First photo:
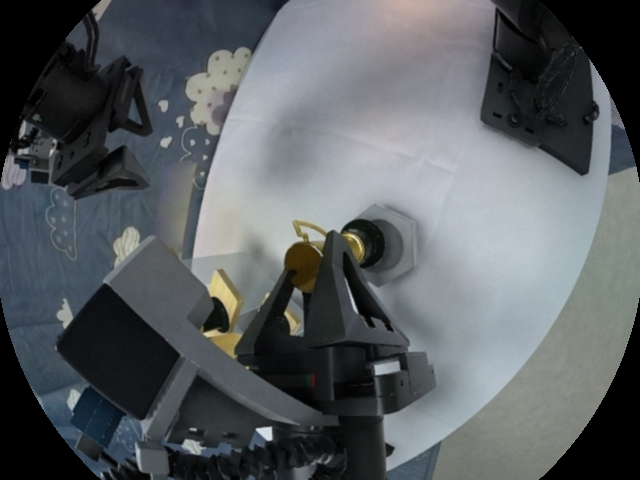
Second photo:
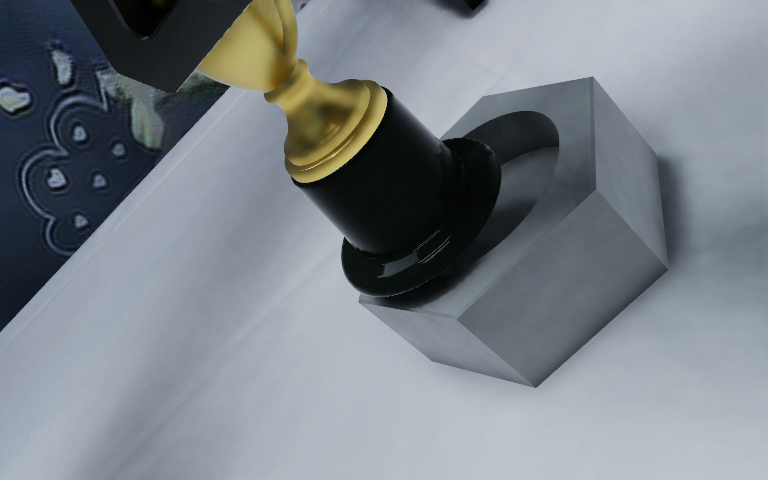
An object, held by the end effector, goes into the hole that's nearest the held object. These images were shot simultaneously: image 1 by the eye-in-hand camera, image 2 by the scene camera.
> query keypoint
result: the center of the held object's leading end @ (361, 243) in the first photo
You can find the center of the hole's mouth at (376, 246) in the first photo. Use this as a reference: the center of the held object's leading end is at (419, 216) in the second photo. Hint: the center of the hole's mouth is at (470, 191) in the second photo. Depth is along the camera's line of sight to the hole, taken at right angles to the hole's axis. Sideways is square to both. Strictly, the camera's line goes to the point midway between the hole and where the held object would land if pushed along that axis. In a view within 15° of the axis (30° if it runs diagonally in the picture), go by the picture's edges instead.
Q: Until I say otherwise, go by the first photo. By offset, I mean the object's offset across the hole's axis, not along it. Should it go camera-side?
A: Yes.
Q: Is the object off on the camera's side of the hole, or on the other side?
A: the other side
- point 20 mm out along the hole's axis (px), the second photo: (419, 140)
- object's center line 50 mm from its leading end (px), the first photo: (338, 253)
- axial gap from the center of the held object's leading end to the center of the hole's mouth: 6.9 mm
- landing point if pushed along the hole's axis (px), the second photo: (437, 233)
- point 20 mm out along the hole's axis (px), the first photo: (369, 248)
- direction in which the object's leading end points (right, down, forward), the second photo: [0.62, 0.59, 0.52]
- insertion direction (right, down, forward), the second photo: [0.67, 0.58, 0.46]
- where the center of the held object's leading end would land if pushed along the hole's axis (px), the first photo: (363, 243)
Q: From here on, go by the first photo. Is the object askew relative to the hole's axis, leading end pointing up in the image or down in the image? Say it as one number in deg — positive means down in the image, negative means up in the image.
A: -4
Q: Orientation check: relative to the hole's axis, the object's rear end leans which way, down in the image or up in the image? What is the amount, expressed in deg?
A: down, 4 degrees
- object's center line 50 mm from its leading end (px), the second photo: (282, 77)
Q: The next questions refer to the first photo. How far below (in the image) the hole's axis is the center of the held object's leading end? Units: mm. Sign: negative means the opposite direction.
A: -6.0
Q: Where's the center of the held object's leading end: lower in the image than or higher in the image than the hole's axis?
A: higher
